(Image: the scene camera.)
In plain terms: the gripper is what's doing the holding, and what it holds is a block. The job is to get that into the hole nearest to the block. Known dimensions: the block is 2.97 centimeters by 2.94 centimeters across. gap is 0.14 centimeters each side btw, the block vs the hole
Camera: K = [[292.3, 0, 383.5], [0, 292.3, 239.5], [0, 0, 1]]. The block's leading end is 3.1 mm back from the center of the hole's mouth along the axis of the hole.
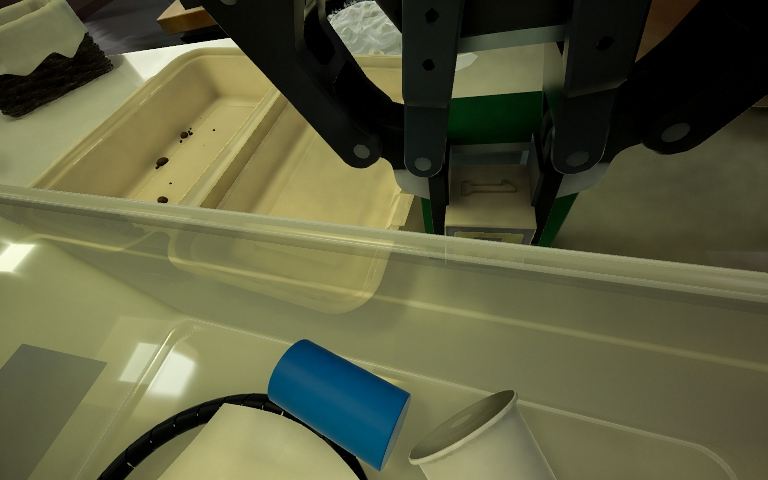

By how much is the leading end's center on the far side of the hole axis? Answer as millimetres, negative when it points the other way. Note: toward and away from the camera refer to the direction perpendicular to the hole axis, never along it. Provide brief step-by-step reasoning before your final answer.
Leading end at [484, 190], hole at [485, 182]
Gap along the axis ≈ 3.1 mm
Pushed straight in, it lands at [484, 184]
Its miss has a component of 2.8 px to the far side
Scale that way ≈ 1.62 px/mm
Offset = 2.8 / 1.62 = 1.7 mm
So: 1.7

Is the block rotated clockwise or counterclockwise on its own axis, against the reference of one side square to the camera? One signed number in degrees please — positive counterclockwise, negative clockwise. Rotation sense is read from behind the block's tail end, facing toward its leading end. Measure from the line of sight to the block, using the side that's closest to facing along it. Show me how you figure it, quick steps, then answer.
Across its leading end, its midline runs from [449, 190] to [521, 190]
Square to the camera, that would run from [449, 192] to [522, 188]
So it's rolled about 5° clockwise
So: -5

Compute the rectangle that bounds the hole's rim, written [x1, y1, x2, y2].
[446, 150, 535, 206]

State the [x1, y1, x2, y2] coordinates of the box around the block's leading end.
[449, 163, 529, 212]

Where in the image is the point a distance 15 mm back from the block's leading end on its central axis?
[484, 218]

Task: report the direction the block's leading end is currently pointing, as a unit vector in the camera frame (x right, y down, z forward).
[0.18, -0.83, 0.53]
